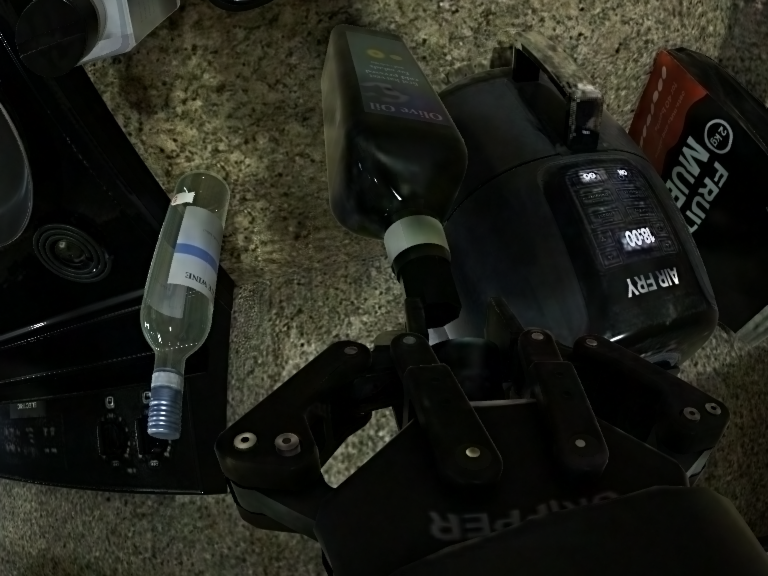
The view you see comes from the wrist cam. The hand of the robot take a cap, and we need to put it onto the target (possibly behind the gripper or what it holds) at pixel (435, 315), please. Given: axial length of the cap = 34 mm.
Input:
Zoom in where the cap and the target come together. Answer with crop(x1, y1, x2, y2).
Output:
crop(320, 200, 550, 430)
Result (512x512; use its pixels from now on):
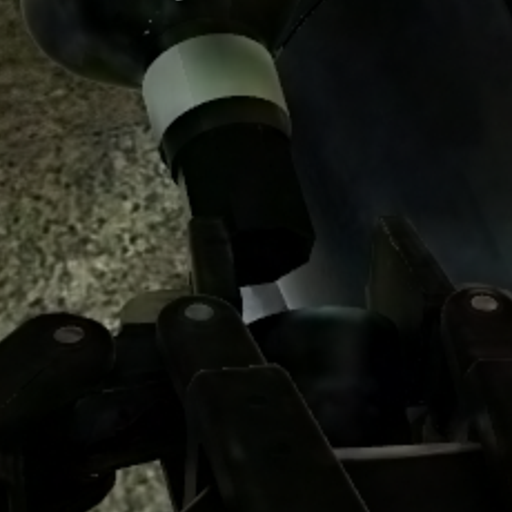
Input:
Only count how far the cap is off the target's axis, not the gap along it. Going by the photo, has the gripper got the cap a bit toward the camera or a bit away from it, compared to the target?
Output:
A bit toward the camera, 12.8 mm.
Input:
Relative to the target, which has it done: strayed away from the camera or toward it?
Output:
toward
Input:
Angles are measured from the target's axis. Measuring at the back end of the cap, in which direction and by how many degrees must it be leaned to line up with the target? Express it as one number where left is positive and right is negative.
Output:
-9°
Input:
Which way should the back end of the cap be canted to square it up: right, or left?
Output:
It should be canted right.
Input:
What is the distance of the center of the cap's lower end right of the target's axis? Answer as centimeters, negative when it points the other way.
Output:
0.62
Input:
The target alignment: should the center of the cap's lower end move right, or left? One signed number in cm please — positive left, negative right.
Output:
0.62
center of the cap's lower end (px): (312, 343)
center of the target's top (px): (256, 257)
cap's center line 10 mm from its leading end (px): (317, 396)
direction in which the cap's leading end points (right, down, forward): [0.01, -0.84, 0.55]
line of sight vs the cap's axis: 67 degrees
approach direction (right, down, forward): [-0.15, -0.81, 0.57]
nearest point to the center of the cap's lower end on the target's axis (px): (286, 376)
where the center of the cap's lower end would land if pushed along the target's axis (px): (278, 218)
